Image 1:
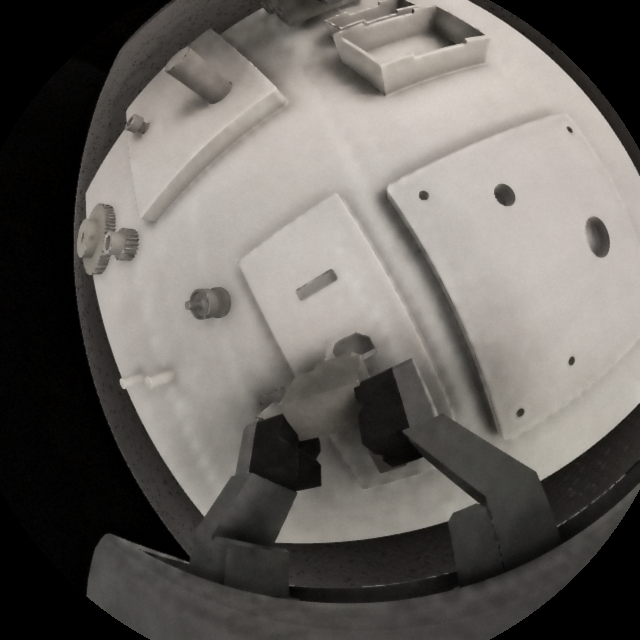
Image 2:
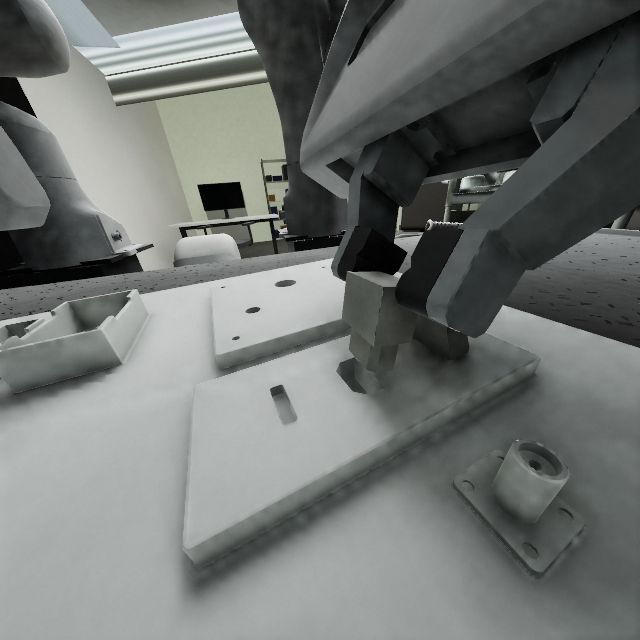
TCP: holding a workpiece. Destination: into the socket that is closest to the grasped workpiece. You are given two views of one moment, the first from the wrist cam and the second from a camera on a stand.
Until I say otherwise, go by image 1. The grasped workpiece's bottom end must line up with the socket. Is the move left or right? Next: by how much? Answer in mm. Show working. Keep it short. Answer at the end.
Leading end at [338, 368], socket at [348, 351]
Gap along the axis ≈ 8.7 mm
Pushed straight in, it lands at [344, 361]
Its miss has a component of 3.7 px left
Scale that way ≈ 2.7 px/mm
Offset = 3.7 / 2.7 = 1.4 mm
So: 1.4 mm right
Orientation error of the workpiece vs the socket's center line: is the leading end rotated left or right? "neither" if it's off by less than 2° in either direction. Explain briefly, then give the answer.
Leading end at [338, 368]
20 mm back along its center line: [330, 401]
If it were straight, that would be at [320, 390]
The difference has a component of 9.0 px right
At about 3.72 px/mm, that's 9.0 / 3.72 = 2.4 mm
Its back end leans asin(2.4 / 20) = 7° that way, so its leading end points left
So: Left
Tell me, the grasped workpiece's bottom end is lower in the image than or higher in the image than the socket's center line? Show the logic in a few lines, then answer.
Leading end at [338, 368], socket at [348, 351]
Gap along the axis ≈ 8.7 mm
Pushed straight in, it lands at [344, 361]
Its miss has a component of 9.7 px down in the image
Scale that way ≈ 2.65 px/mm
Offset = 9.7 / 2.65 = 3.7 mm
So: Lower
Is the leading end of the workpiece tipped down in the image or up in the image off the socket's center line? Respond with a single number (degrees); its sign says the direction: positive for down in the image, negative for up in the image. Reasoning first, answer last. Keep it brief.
Leading end at [338, 368]
20 mm back along its center line: [330, 401]
If it were straight, that would be at [320, 390]
The difference has a component of 9.7 px down in the image
At about 3.45 px/mm, that's 9.7 / 3.45 = 2.8 mm
Its back end leans asin(2.8 / 20) = 8° that way, so its leading end points up in the image
So: -8
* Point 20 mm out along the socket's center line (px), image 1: [334, 368]
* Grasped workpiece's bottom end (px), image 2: [367, 357]
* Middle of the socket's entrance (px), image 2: [356, 375]
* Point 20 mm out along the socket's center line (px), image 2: [356, 326]
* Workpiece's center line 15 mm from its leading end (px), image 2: [375, 314]
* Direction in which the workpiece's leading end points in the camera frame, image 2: [-0.07, 0.93, 0.36]
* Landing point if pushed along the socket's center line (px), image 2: [367, 378]
